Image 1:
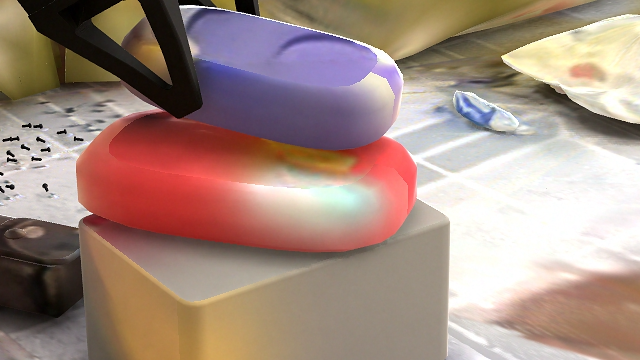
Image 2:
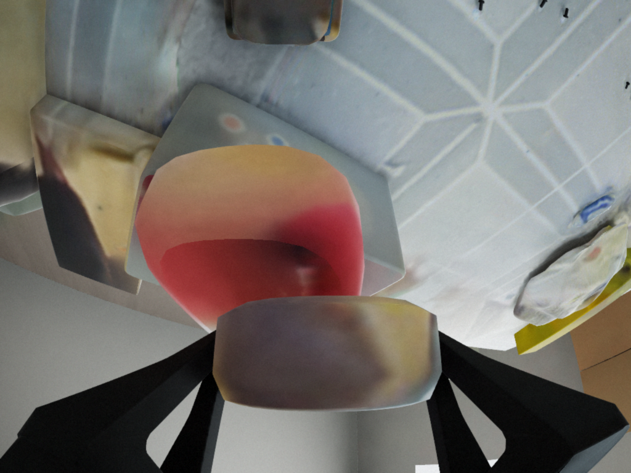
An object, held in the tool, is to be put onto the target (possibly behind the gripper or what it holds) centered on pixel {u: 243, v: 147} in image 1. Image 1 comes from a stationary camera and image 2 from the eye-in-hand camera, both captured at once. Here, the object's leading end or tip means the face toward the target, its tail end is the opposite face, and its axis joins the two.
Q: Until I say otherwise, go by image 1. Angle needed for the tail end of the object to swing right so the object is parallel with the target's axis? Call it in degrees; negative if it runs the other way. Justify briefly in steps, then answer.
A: Leading end at (256, 102)
20 mm back along its center line: (260, 62)
If it were straight, that would be at (255, 61)
The difference has a component of 5.0 px right
At about 2.18 px/mm, that's 5.0 / 2.18 = 2.3 mm
Its tail end leans asin(2.3 / 20) = 7° that way, so its leading end points left
Answer: -7

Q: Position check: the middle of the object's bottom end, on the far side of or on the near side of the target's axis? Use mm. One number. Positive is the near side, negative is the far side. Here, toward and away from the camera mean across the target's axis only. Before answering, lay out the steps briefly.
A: Image 1: leading end at (256, 102), target at (243, 147)
Image 2: leading end at (325, 337), target at (264, 317)
Let g be the gap along the axis, d the offset away from image 1's camera, and s the offset to the right in image 1
s ≈ 6.5 mm
In image 1 it looks 21.0 mm out along the axis: 0.91 g + 0.41 d = 21.0
In image 2 it looks 26.1 mm across the axis (right is positive): 0.83 d + 0.56 s = 26.1
Solving: g = 10.9 mm, d = 27.1 mm
Answer: -27.1

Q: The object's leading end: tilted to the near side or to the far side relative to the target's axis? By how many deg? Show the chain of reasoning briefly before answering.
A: If it were straight, the object would be seen about 67° from end-on
It's seen about 64° from end-on
Its tail end leans 67 - 64 = 3° to the near side, so its leading end points to the far side
Answer: 3 degrees to the far side
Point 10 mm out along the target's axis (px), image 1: (242, 127)
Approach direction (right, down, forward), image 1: [0.01, 0.91, 0.42]
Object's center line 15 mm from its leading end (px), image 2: (325, 372)
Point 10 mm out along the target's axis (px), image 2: (263, 337)
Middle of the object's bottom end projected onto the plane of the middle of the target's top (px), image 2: (324, 314)
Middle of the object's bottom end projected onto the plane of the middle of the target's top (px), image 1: (256, 123)
